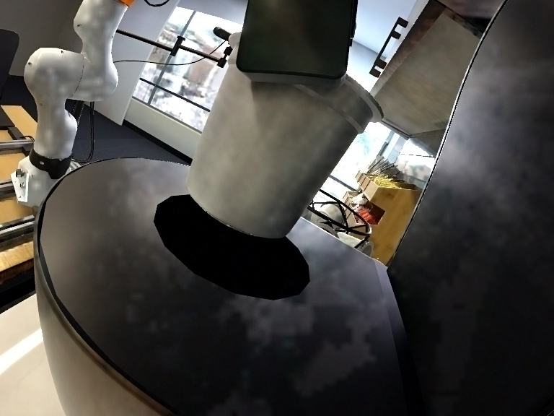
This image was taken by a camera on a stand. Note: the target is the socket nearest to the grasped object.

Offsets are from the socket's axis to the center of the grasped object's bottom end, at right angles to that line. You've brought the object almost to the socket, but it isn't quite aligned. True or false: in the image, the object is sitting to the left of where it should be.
True
